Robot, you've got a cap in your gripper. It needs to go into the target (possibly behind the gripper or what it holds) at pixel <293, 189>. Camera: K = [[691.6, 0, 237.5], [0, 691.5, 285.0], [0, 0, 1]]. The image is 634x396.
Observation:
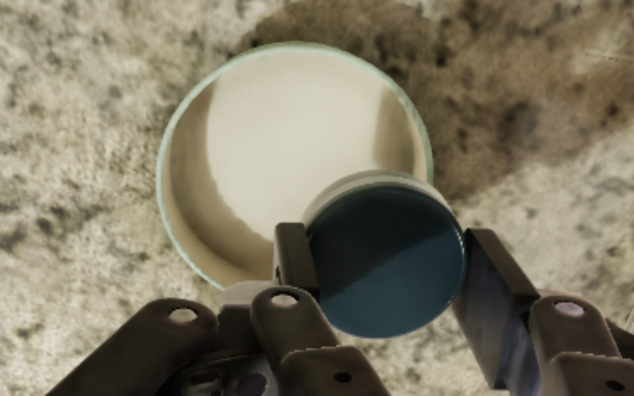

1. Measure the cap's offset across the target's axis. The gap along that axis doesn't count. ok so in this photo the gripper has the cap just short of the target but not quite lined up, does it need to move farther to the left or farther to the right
farther to the left
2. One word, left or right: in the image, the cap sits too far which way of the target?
right
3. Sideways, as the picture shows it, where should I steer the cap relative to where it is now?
Further left
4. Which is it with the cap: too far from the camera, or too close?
Too far from the camera, 14.0 mm.
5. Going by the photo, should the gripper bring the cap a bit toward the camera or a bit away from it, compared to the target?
A bit toward the camera, 14.0 mm.
